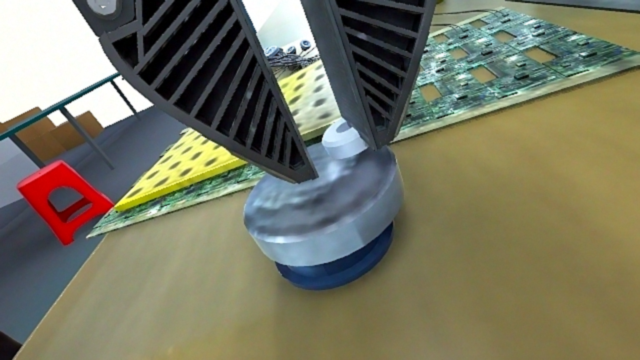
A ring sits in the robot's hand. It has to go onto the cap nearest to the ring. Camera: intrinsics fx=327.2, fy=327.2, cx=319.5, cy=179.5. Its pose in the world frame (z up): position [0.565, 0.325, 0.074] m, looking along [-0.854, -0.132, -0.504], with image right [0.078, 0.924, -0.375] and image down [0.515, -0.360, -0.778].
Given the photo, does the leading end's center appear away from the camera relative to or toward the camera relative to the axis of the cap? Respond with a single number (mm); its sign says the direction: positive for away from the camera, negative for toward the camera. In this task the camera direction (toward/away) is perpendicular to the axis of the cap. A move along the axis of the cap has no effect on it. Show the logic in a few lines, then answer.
Leading end at (353, 140), cap at (314, 179)
Gap along the axis ≈ 5.1 mm
Pushed straight on, it lands at (359, 155)
Its miss has a component of 3.5 px away from the camera
Scale that way ≈ 1.72 px/mm
Offset = 3.5 / 1.72 = 2.0 mm
So: 2.0
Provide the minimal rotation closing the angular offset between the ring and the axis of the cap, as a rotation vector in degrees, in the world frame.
[-6, 1, 0]
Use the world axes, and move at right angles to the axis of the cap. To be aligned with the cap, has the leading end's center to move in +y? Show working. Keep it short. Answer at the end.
Move right ≈ -14.4 mm, along [-0.08, 1.00, 0.00]
Move away from the camera ≈ -2.0 mm, along [-1.00, -0.08, 0.00]
y: -14.4 × 1.0 + -2.0 × -0.08 = -14.2 mm
So: No
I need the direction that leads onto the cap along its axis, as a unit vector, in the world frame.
[0.00, 0.00, -1.00]
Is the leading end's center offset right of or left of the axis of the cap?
Right
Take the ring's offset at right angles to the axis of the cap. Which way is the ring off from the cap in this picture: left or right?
right
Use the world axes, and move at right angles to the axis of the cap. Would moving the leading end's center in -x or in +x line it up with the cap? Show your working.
Move right ≈ -14.4 mm, along [-0.08, 1.00, 0.00]
Move away from the camera ≈ -2.0 mm, along [-1.00, -0.08, 0.00]
x: -14.4 × -0.08 + -2.0 × -1.0 = 3.2 mm
So: +x
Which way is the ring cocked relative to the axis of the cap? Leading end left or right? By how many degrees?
Right, 6°
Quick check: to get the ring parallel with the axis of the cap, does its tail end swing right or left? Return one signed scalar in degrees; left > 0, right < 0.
-6
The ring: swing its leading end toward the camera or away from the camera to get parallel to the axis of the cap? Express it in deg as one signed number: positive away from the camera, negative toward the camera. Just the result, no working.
1
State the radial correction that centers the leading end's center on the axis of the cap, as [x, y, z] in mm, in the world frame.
[3.2, -14.2, 0.0]
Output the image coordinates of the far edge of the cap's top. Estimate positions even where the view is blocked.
(305, 146)
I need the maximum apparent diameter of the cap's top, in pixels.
166 px
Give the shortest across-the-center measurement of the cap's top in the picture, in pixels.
84 px
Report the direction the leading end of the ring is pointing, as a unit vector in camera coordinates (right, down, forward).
[0.47, 0.74, 0.47]
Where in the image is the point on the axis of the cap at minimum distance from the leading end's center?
(307, 164)
